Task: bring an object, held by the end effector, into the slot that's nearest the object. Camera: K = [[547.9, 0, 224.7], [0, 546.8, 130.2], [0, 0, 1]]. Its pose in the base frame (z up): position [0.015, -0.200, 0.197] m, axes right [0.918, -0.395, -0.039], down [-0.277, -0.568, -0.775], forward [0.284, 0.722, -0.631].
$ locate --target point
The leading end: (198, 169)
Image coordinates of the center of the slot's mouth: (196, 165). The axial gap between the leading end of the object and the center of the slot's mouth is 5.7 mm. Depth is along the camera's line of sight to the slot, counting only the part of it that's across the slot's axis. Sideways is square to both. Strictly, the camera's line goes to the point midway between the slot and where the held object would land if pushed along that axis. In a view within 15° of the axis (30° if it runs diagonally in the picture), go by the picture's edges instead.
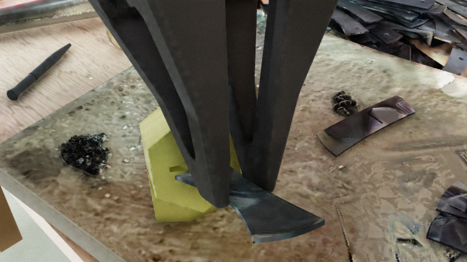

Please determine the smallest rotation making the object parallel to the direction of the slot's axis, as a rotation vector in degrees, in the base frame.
[-2, -5, -11]
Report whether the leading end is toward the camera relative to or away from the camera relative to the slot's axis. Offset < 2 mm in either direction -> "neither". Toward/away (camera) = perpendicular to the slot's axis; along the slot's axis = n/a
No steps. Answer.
neither
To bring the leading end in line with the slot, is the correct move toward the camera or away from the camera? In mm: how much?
0.1 mm toward
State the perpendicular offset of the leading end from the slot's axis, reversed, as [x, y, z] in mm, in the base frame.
[0.0, 0.0, 0.1]
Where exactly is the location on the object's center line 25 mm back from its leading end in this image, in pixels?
(230, 190)
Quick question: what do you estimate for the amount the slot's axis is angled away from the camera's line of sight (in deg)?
18
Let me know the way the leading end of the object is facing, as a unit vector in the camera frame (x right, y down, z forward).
[-0.42, -0.19, 0.89]
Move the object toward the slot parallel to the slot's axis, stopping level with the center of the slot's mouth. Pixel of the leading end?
(196, 165)
